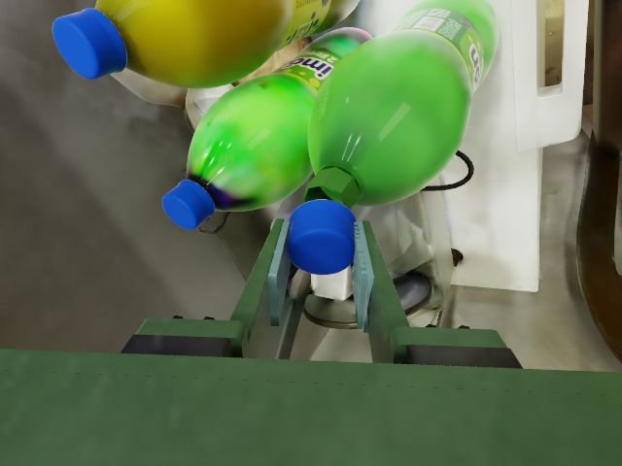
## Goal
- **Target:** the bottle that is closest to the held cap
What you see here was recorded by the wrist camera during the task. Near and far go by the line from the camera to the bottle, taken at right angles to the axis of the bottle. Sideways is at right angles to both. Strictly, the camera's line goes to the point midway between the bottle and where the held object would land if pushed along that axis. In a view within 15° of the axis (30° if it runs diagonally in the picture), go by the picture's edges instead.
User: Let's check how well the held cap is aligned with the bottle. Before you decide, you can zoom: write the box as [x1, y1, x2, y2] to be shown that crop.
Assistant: [280, 140, 410, 270]
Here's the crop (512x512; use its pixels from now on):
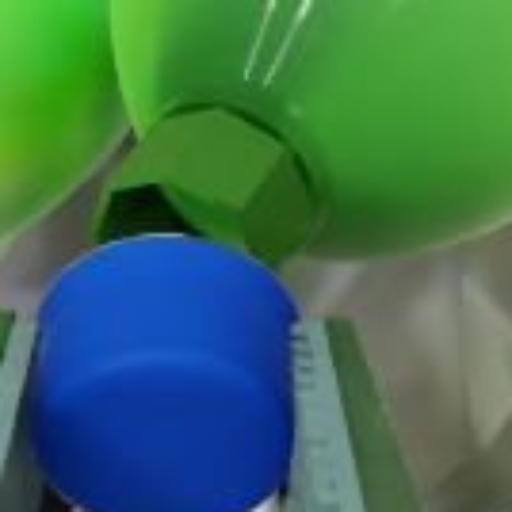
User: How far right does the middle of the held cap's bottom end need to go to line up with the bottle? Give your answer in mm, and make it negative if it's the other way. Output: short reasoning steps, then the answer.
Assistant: Leading end at (168, 338), bottle at (174, 255)
Gap along the axis ≈ 12.0 mm
Pushed straight on, it lands at (209, 279)
Its miss has a component of 42.1 px right
Scale that way ≈ 8.06 px/mm
Offset = 42.1 / 8.06 = 5.2 mm
=> -5.2
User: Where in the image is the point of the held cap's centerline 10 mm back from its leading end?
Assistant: (165, 398)
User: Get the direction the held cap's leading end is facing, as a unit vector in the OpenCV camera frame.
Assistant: [0.05, -0.70, 0.71]
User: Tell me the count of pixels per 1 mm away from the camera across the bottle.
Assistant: 5.7
